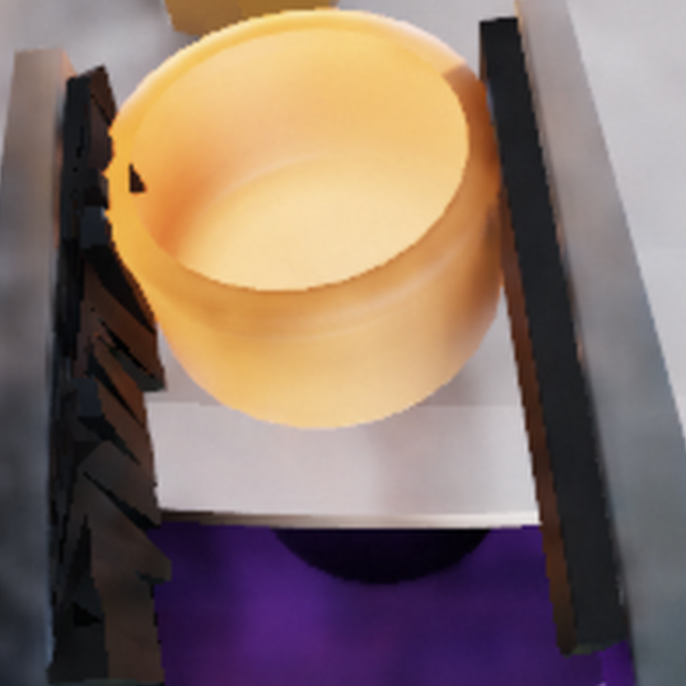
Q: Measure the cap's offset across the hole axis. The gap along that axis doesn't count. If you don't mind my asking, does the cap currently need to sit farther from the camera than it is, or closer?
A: farther

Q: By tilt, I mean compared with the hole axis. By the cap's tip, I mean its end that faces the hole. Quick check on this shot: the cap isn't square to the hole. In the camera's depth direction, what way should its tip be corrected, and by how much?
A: Away from the camera, 7°

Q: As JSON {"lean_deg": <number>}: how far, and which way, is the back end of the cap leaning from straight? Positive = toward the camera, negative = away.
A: {"lean_deg": -7}
